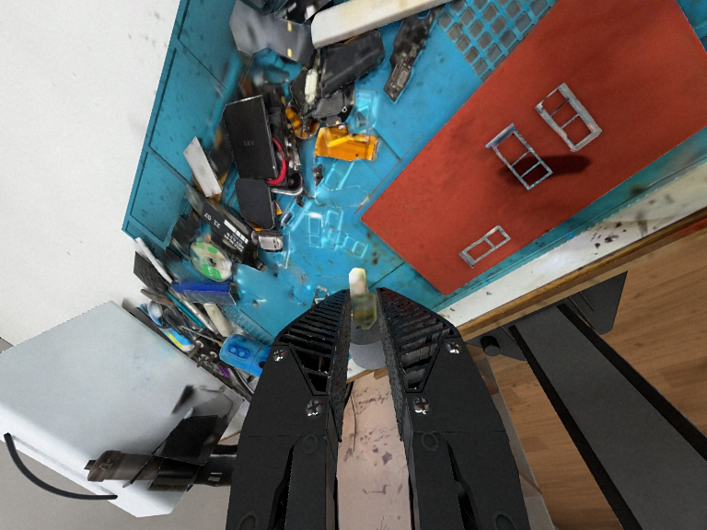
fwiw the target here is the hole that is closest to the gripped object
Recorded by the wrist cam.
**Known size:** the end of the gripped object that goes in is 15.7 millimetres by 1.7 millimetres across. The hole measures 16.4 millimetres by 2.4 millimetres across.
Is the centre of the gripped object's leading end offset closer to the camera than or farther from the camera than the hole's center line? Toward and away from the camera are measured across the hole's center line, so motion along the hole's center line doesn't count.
closer

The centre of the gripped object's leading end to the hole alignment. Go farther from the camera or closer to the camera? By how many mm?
farther, 4.8 mm

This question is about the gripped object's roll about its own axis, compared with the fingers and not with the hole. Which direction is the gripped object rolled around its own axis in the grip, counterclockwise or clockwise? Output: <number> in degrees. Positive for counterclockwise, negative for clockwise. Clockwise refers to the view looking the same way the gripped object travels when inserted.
4

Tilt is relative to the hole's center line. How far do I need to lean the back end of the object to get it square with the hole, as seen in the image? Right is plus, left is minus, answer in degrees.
-4°

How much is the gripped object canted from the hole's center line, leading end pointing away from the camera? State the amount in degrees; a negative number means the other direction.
4

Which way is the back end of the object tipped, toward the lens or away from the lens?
Toward the lens
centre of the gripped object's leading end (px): (367, 329)
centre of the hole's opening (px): (368, 325)
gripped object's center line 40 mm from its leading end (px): (355, 276)
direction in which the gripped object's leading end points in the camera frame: [0.20, 0.88, 0.43]
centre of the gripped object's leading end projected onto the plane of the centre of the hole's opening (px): (367, 330)
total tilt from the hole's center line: 6°
